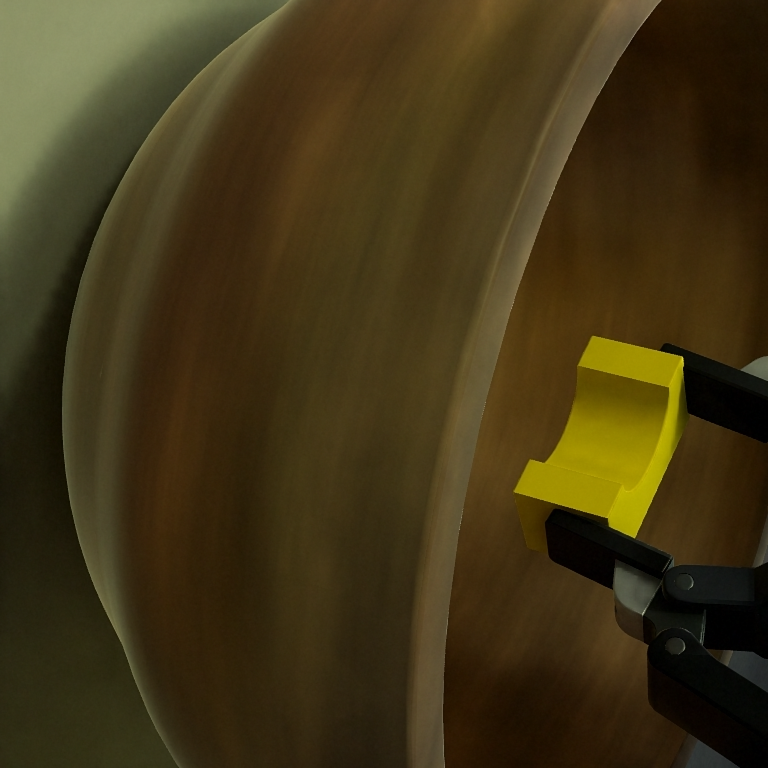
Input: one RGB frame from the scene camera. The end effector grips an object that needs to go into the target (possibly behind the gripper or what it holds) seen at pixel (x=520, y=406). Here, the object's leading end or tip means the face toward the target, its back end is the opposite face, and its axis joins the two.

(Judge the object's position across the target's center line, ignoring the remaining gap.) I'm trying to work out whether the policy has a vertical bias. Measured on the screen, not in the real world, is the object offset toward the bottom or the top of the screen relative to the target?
Bottom
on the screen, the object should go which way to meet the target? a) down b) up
b
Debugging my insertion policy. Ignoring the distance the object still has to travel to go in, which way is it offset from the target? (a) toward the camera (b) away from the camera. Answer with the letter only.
b
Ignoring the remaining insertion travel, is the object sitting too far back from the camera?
Yes.
